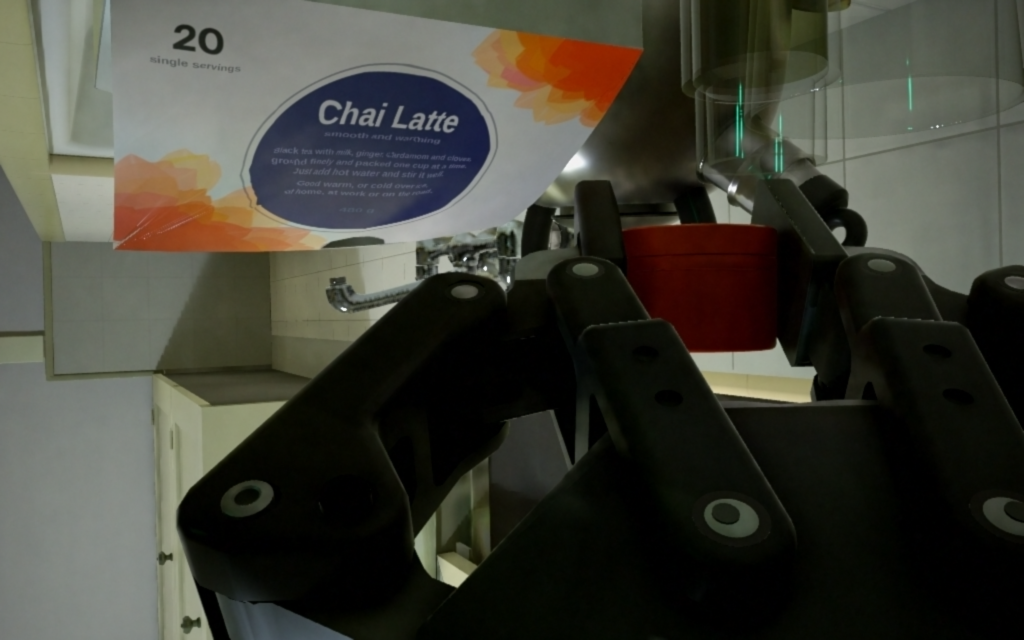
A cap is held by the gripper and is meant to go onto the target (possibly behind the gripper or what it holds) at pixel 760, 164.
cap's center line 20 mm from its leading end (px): [691, 336]
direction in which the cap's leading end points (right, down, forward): [-0.01, -1.00, -0.01]
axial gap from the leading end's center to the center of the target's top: 14.9 mm
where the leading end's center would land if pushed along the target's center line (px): [689, 154]
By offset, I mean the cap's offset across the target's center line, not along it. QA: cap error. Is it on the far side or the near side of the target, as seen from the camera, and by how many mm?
Near side, 17.2 mm
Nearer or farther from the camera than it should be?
nearer
